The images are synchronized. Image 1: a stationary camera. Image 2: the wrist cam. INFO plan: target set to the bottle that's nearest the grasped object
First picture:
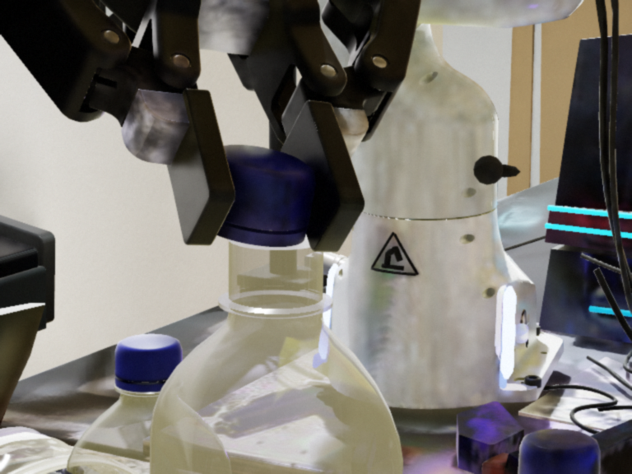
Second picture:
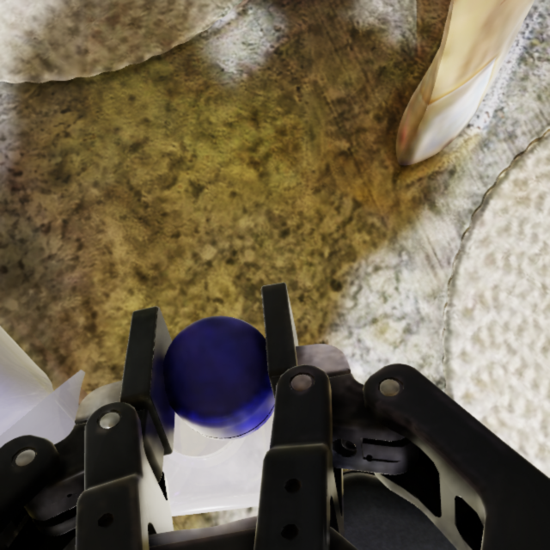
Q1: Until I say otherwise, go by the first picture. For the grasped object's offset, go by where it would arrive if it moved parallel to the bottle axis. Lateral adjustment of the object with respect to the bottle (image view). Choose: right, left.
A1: Right

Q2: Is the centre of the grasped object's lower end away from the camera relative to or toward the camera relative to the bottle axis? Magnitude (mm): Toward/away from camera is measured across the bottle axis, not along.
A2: toward, 8.2 mm

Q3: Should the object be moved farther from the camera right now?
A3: Yes

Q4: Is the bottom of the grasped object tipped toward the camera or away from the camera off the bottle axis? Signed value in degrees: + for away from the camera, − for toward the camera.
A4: 5

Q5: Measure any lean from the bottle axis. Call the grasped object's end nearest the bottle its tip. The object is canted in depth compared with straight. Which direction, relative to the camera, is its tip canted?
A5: Away from the camera

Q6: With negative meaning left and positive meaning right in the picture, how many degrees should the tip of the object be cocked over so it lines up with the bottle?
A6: 11°

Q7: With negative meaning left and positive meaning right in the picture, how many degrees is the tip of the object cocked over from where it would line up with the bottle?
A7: -11°

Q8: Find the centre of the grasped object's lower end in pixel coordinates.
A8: (248, 227)

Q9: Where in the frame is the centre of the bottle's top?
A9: (276, 239)

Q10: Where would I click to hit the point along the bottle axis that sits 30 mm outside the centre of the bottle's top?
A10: (275, 130)

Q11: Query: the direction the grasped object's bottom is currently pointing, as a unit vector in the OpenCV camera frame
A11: [-0.19, 0.94, 0.28]

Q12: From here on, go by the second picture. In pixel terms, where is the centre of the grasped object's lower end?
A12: (228, 385)

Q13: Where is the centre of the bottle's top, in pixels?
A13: (196, 409)

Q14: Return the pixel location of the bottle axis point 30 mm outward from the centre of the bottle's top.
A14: (189, 400)

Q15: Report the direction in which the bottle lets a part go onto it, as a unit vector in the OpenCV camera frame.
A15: [-0.05, 0.28, 0.96]

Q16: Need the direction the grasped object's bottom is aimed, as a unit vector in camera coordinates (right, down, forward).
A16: [0.11, 0.40, 0.91]

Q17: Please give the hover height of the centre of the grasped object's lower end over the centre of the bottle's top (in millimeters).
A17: 5.0 mm

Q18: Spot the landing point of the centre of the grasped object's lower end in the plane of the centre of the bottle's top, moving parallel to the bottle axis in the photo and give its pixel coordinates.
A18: (228, 387)

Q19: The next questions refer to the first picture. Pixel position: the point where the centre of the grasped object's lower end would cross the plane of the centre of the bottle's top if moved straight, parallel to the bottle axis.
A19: (249, 245)

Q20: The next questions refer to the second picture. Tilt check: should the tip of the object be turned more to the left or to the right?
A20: left

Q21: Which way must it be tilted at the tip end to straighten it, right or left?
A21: left

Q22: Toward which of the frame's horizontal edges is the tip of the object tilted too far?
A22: Toward the bottom edge

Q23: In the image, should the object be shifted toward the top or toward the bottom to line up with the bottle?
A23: Toward the bottom
